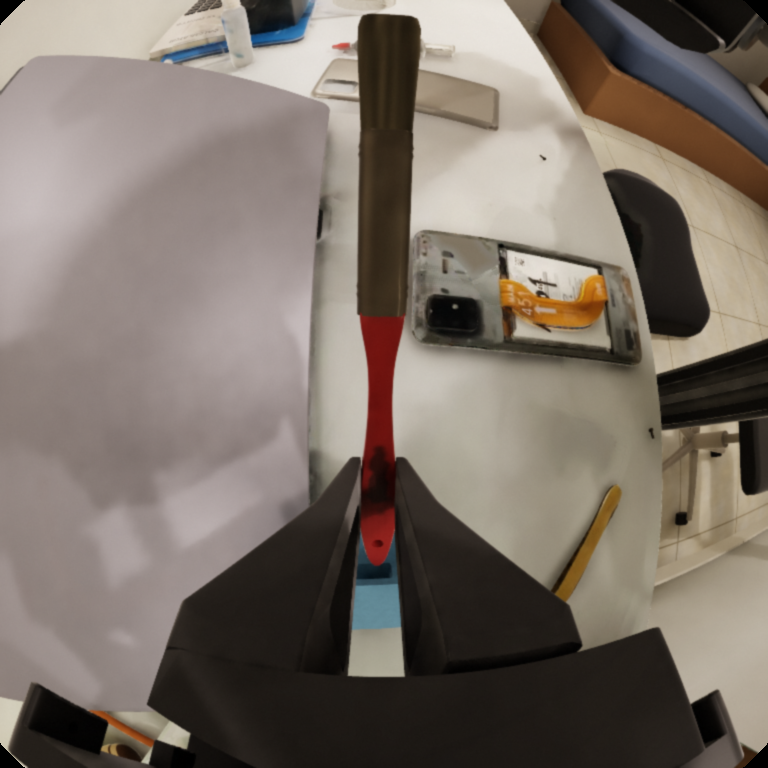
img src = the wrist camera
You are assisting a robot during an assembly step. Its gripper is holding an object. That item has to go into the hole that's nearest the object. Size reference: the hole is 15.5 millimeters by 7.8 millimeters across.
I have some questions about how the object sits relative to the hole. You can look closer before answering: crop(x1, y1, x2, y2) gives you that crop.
crop(290, 450, 440, 600)
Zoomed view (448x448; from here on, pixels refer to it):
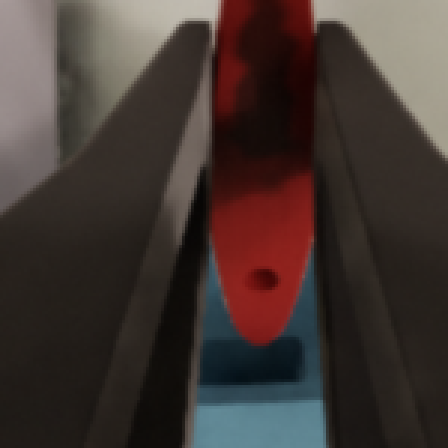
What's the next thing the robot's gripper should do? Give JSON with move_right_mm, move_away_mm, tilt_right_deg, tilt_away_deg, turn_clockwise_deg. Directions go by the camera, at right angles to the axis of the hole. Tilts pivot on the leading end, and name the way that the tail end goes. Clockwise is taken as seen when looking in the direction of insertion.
{"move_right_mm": -1.6, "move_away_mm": -3.1, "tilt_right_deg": 1, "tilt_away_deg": 1, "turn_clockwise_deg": -2}
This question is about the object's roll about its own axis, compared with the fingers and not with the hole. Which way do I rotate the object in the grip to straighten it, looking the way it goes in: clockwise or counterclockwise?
clockwise
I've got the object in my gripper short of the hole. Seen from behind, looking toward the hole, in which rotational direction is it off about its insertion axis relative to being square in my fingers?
Counter-clockwise
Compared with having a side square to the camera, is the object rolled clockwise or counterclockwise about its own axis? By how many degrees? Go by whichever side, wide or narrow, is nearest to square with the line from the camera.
Counterclockwise, 4°
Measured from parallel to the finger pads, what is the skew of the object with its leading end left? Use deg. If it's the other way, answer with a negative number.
0
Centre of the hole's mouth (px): (245,361)
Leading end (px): (259,333)
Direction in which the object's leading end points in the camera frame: [-0.02, 0.90, 0.43]
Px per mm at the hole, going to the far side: 5.9
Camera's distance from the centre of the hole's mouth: 14.7 cm
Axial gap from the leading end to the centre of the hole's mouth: 2.3 mm
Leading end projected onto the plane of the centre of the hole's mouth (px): (258,343)
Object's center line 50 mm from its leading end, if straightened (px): (276,33)
